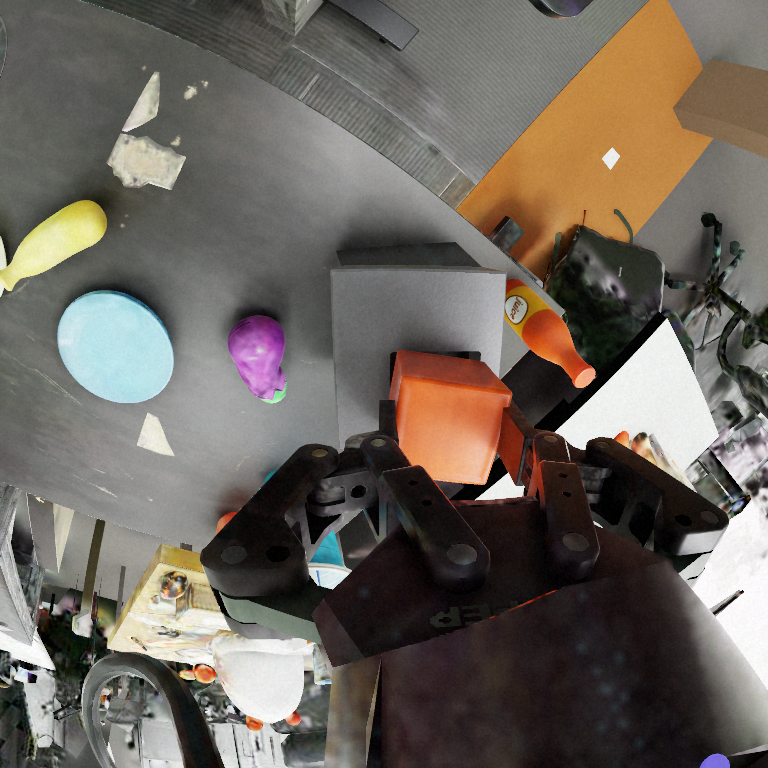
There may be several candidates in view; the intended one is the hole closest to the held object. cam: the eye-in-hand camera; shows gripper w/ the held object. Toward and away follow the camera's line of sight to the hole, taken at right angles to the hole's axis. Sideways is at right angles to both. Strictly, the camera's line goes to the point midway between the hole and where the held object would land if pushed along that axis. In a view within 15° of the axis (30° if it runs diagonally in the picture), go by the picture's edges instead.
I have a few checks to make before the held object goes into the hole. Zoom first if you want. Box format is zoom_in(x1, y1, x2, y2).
zoom_in(350, 300, 510, 460)
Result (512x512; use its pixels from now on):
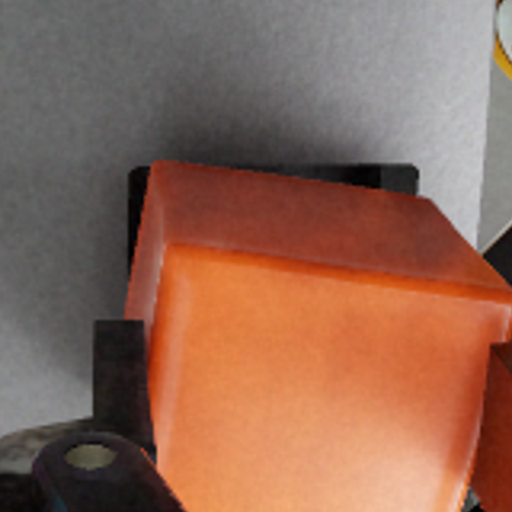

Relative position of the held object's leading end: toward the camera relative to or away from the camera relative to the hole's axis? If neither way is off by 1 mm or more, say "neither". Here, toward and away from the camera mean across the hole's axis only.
neither

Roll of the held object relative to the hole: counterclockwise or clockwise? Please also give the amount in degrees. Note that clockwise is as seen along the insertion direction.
clockwise, 9 degrees

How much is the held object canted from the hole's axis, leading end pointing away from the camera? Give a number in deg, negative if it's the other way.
-1

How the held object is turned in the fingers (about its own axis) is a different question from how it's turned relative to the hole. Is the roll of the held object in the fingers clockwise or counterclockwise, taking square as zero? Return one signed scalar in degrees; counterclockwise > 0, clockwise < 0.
-9
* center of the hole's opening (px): (270, 300)
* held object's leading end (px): (268, 307)
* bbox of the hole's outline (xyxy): [126, 164, 420, 428]
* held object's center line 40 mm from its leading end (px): (306, 418)
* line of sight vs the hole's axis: 22 degrees
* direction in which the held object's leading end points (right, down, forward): [-0.01, -0.35, 0.94]
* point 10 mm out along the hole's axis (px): (278, 323)
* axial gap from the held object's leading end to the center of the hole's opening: 2.0 mm
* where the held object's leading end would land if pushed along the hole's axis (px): (266, 303)
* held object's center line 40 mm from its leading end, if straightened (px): (305, 415)
